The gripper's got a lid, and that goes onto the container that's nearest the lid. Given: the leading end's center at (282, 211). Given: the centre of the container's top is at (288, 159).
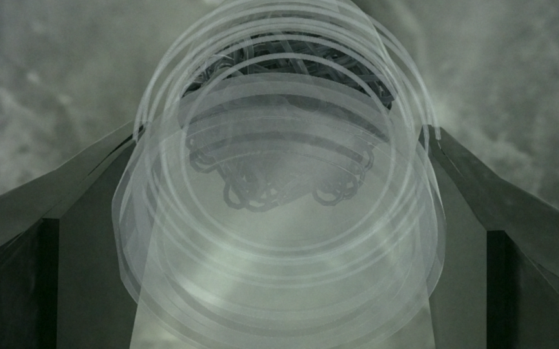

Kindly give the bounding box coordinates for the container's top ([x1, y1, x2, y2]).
[161, 35, 414, 267]
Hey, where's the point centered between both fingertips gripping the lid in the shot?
(286, 118)
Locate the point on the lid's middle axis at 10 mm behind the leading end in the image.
(279, 246)
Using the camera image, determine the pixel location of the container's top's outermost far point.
(288, 268)
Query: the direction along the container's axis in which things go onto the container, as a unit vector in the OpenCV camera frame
[-0.06, -0.38, 0.92]
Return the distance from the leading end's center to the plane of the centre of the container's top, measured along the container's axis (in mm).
6.1 mm
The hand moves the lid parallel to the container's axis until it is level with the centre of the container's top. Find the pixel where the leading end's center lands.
(282, 197)
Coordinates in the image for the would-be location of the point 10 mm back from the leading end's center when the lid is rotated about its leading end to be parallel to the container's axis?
(282, 238)
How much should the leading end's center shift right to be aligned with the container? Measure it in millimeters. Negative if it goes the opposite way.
1.2
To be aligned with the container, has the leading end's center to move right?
yes
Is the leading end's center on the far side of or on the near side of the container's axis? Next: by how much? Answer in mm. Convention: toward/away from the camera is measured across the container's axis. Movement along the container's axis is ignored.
far side, 8.0 mm
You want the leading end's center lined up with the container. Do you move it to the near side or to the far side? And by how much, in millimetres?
near side, 8.0 mm
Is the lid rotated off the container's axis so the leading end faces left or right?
right
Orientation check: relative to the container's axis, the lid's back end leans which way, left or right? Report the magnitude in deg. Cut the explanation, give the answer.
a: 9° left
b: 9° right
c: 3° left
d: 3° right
c
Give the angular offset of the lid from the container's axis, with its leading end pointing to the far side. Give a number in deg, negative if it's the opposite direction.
-10
